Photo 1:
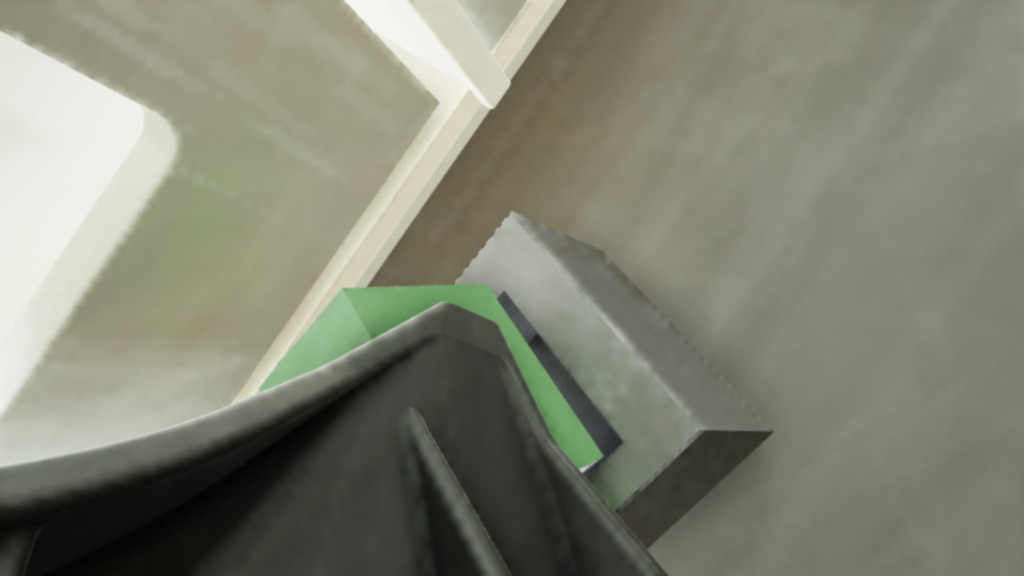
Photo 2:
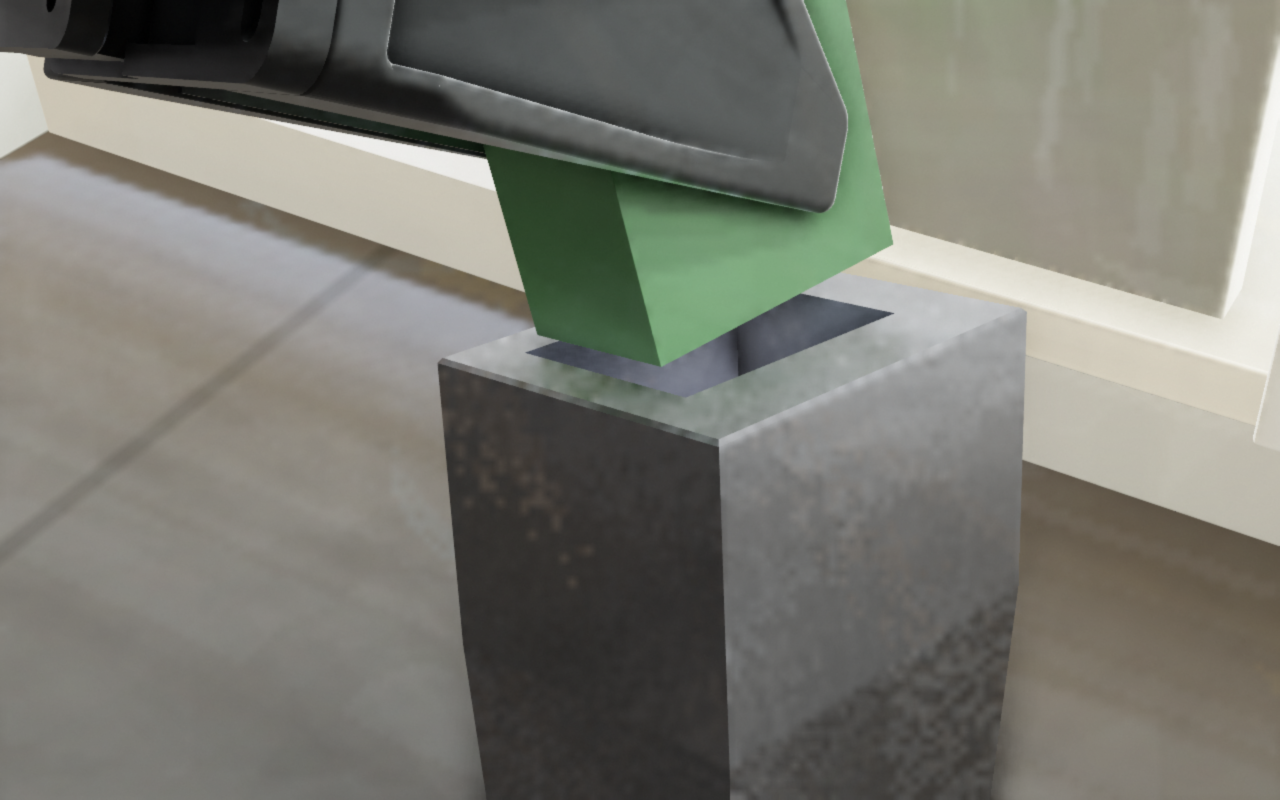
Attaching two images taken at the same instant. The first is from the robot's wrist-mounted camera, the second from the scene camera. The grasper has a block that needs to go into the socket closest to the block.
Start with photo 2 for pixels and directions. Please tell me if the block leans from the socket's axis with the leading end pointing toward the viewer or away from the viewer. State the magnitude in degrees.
away, 3°
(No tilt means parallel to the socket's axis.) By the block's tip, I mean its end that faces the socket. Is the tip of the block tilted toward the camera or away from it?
away
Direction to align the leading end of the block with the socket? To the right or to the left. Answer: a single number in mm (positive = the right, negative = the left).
-0.4
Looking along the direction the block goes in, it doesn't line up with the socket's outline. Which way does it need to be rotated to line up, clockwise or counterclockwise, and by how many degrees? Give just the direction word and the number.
counterclockwise 8
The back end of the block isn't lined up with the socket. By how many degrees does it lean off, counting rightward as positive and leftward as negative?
-11°
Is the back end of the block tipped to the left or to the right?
left
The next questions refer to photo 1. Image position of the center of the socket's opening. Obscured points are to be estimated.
(514, 408)
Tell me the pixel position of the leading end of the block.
(497, 405)
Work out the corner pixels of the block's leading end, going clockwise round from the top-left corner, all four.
(486, 283), (604, 456), (508, 528), (409, 363)
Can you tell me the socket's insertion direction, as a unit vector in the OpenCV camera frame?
[0.59, 0.17, 0.79]
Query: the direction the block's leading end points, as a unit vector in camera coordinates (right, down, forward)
[0.55, -0.02, 0.83]
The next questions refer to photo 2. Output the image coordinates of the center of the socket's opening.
(713, 332)
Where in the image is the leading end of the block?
(715, 289)
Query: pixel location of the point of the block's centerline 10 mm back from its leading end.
(697, 215)
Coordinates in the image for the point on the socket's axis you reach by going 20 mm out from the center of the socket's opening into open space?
(708, 177)
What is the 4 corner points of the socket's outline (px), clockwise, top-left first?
(524, 352), (735, 279), (895, 313), (685, 397)
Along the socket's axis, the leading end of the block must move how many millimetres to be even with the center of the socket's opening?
5.6 mm
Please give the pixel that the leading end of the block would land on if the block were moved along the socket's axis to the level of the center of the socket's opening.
(716, 332)
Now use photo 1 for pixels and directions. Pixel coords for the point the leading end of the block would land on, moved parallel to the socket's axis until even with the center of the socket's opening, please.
(515, 406)
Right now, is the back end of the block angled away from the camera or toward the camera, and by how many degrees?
Toward the camera, 3 degrees
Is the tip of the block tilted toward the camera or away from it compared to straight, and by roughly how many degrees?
Away from the camera, 3°
